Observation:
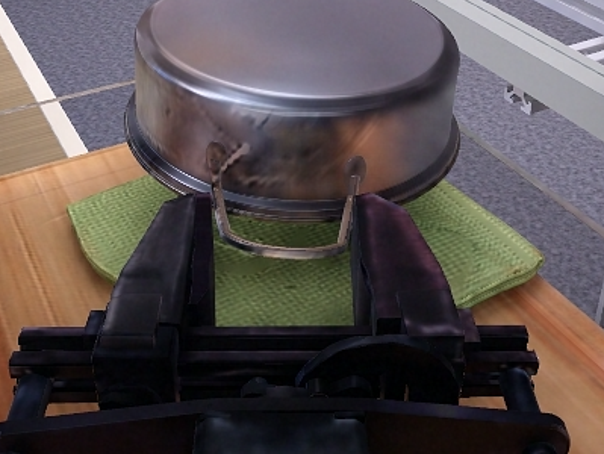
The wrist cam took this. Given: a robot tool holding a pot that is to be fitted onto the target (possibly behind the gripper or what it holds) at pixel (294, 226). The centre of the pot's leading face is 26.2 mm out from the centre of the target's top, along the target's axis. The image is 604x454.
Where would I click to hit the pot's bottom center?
(293,120)
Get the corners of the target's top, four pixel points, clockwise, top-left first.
(53,202), (347,103), (558,252), (208,431)
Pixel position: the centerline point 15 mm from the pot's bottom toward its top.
(296,74)
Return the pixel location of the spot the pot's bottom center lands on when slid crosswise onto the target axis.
(291,150)
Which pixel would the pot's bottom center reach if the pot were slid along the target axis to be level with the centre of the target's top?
(295,193)
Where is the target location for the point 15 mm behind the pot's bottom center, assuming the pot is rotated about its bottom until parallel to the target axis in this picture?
(291,74)
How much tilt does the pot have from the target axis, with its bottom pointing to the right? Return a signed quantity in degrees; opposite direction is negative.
-5
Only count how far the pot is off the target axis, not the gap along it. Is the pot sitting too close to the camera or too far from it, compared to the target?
Too far
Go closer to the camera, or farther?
Closer.
